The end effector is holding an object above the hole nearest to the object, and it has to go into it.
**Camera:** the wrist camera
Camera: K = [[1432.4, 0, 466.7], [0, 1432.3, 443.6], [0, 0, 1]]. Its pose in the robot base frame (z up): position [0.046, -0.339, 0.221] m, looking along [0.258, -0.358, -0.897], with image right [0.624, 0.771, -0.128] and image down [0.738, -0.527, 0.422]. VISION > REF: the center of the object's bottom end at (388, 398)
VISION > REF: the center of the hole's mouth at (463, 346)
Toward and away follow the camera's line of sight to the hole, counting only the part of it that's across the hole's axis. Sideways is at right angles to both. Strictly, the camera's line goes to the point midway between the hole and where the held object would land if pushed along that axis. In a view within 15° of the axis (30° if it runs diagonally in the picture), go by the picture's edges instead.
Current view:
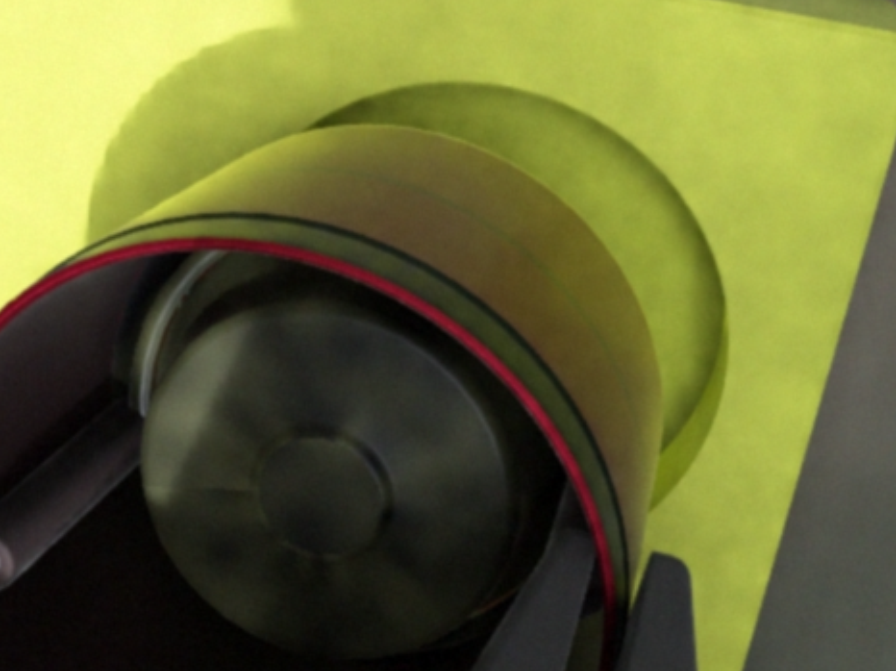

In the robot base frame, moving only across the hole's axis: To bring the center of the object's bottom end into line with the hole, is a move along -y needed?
No
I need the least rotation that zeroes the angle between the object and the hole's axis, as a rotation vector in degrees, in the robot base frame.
[-1, 4, 0]
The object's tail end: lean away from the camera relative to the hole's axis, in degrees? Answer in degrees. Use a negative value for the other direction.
-1
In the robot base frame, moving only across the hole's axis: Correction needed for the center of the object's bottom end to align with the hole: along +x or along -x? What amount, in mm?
+x, 3.8 mm
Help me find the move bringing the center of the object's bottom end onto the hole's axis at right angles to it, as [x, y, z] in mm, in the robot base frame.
[3.8, 5.7, 0.0]
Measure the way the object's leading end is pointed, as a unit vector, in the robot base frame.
[0.08, 0.02, -1.00]
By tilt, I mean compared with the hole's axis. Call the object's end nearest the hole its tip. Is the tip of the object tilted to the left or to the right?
The tip is tilted to the right.
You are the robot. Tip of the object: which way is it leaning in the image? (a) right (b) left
a
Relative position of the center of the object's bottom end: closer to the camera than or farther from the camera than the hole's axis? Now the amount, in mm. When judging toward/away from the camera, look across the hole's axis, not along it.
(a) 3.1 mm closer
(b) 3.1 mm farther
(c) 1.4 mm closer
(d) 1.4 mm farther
b
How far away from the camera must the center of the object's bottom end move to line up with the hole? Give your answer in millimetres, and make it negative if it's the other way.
-3.1
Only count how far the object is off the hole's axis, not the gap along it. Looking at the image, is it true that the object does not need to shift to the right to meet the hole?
No
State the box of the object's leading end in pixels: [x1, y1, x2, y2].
[131, 124, 662, 638]
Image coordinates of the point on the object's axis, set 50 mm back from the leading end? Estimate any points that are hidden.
(250, 594)
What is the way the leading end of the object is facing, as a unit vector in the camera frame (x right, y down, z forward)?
[0.20, -0.38, 0.91]
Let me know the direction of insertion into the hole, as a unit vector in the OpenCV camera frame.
[0.13, -0.42, 0.90]
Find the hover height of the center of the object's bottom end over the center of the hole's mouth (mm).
16.5 mm
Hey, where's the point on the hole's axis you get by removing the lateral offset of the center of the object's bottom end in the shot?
(444, 396)
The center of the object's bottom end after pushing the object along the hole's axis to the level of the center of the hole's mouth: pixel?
(411, 348)
